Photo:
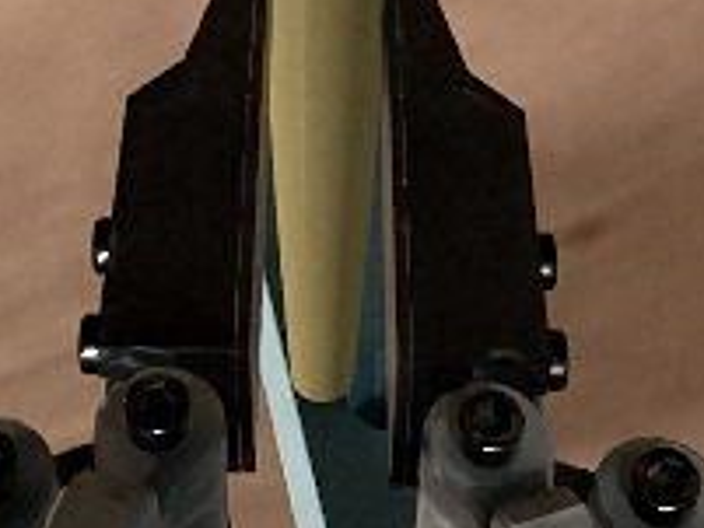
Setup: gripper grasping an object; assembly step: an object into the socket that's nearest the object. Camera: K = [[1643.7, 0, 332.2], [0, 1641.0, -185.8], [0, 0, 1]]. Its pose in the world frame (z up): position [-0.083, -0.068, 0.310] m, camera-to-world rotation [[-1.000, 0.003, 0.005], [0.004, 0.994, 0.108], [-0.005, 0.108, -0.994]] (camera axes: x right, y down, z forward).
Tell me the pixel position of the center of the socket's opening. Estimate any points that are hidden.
(393, 388)
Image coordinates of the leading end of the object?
(322, 374)
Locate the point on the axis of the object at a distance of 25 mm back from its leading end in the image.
(323, 252)
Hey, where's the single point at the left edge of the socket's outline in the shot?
(345, 387)
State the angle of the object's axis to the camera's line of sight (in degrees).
36
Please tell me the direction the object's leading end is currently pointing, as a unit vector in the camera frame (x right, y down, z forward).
[-0.01, 0.82, 0.57]
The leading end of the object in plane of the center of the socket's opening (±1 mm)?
Yes
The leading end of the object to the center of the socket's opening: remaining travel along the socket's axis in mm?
0.4 mm
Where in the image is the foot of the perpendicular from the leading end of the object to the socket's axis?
(393, 386)
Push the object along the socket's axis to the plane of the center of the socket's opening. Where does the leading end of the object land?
(322, 376)
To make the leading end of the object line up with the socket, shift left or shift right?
Right
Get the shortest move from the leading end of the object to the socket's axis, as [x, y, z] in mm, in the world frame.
[-9.6, 1.0, 1.5]
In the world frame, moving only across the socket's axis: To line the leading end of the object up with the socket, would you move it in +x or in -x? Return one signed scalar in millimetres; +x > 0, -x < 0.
-9.6
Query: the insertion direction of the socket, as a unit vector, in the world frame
[0.00, 0.84, -0.54]
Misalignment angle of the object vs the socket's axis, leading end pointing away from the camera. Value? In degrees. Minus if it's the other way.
-4
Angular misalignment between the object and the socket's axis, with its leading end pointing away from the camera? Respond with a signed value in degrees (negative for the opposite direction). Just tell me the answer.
-4
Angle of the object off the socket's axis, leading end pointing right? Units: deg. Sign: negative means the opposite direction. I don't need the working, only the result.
-1
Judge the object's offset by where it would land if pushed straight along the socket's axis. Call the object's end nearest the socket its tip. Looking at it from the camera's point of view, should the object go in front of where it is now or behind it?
front
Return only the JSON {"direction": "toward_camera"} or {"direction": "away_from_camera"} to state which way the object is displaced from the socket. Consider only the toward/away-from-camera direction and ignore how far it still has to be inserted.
{"direction": "away_from_camera"}
